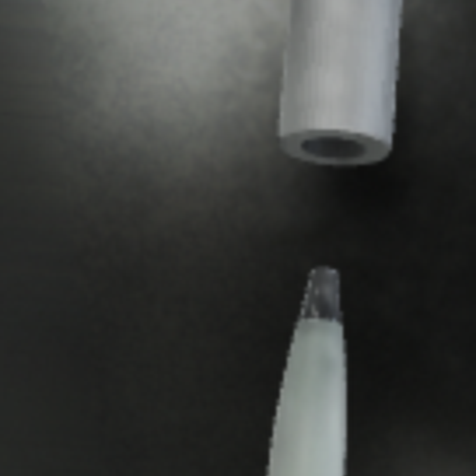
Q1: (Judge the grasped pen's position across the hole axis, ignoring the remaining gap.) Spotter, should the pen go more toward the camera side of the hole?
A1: No
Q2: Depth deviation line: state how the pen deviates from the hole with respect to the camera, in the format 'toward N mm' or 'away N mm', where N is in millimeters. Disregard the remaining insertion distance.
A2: toward 6 mm
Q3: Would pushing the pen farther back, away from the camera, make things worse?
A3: No
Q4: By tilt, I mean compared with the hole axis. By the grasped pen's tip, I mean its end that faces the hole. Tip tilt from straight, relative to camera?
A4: 6° away from the camera.
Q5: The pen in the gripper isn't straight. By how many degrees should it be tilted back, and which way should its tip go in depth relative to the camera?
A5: 6°, tip toward the camera
